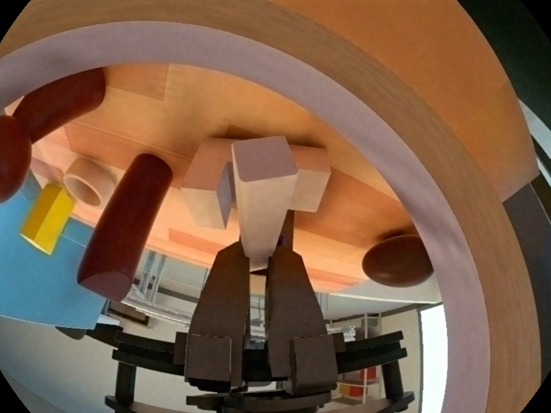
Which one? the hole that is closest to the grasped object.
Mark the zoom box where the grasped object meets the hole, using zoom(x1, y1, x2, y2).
zoom(200, 190, 320, 310)
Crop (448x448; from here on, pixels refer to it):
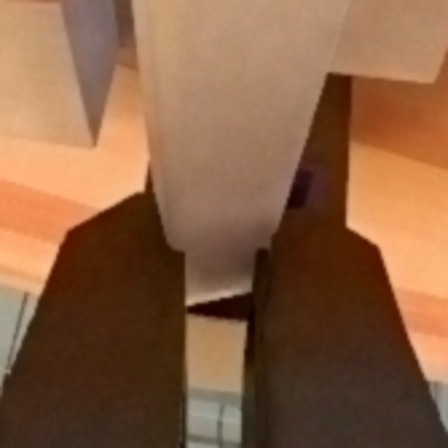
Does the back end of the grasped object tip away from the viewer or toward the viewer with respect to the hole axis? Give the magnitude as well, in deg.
toward, 7°
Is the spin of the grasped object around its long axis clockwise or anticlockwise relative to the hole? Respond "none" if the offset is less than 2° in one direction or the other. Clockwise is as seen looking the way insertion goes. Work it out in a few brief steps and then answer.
Across its leading end, its midline runs from (166, 269) to (252, 251)
Matched to the hole, that would run from (165, 254) to (253, 265)
So it's rolled about 20° anticlockwise
Final answer: anticlockwise
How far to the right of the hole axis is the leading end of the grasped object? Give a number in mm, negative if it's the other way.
-5.2
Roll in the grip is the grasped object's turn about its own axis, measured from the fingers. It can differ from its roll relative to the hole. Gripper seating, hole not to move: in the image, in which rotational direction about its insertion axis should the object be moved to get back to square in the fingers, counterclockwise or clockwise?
Clockwise
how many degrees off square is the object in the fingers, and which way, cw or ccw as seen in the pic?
14° ccw
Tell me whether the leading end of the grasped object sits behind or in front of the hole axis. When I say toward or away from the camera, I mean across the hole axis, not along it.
in front
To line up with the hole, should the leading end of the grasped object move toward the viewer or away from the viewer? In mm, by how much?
away, 9.3 mm
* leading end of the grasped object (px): (209, 260)
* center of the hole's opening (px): (259, 210)
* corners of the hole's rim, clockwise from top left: (213, 159), (315, 172), (308, 263), (200, 249)
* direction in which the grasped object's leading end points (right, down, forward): [-0.10, 0.48, 0.87]
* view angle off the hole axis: 26°
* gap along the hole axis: 2.9 mm
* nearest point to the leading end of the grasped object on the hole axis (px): (261, 200)
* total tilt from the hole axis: 7°
